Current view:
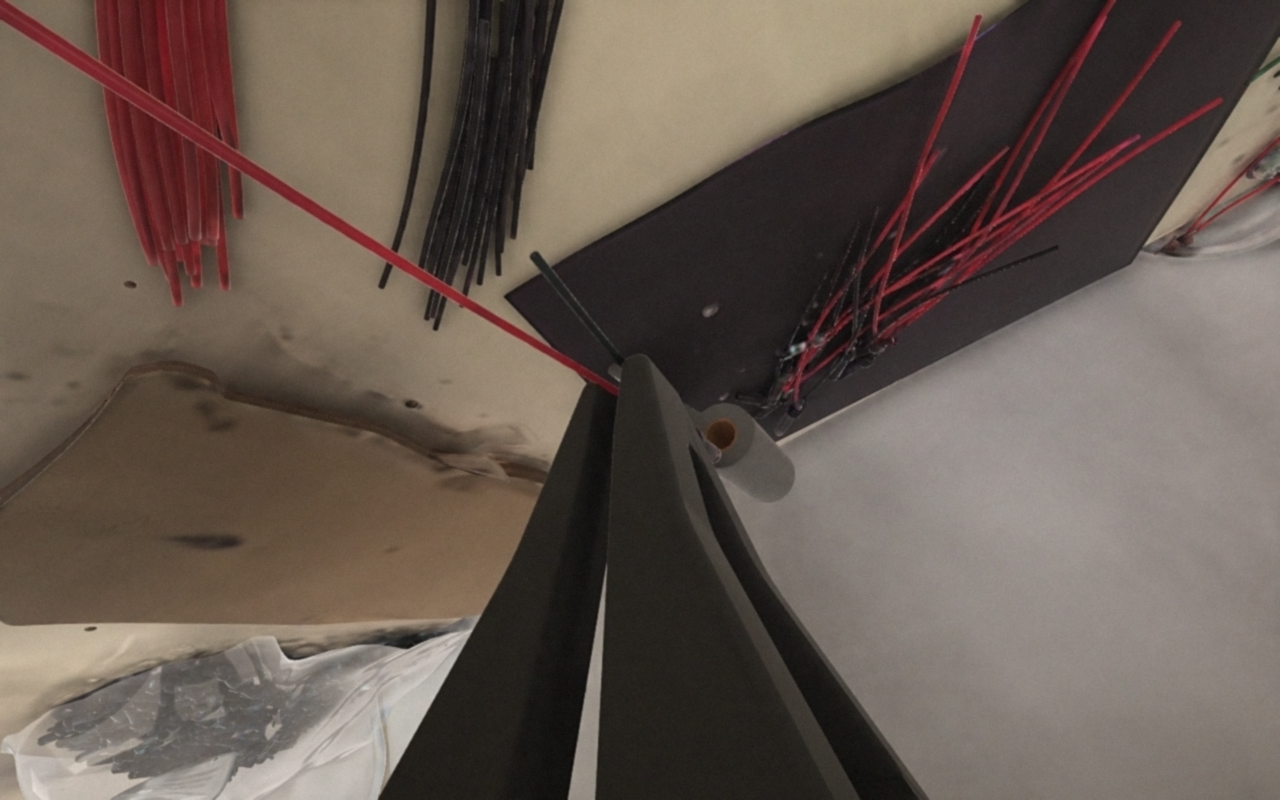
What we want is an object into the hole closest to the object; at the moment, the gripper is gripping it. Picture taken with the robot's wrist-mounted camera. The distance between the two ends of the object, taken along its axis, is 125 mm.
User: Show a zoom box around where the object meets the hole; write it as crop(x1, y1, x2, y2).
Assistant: crop(630, 390, 820, 580)
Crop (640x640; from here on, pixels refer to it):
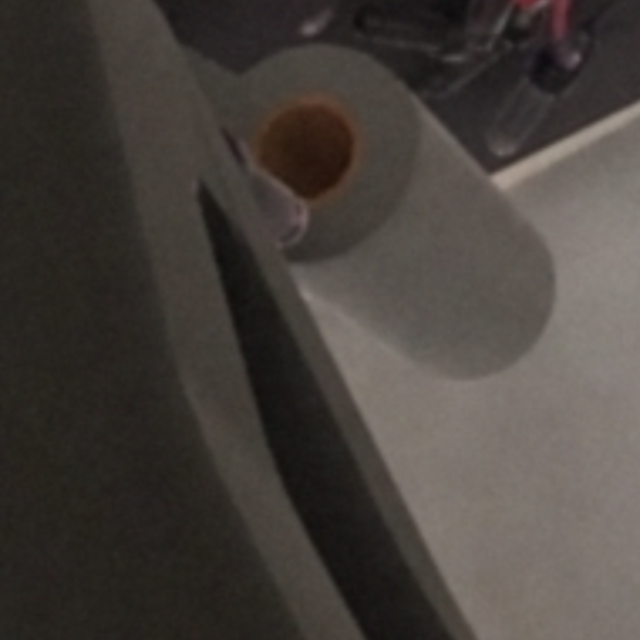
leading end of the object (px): (285, 223)
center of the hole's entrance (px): (305, 151)
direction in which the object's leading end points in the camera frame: [0.49, 0.34, 0.80]
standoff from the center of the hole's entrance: 0.011 m
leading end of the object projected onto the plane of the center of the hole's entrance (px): (342, 266)
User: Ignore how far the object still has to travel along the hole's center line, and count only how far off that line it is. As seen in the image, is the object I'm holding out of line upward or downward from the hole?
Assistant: downward
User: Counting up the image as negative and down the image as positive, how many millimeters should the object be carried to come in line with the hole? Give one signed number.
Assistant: -9 mm
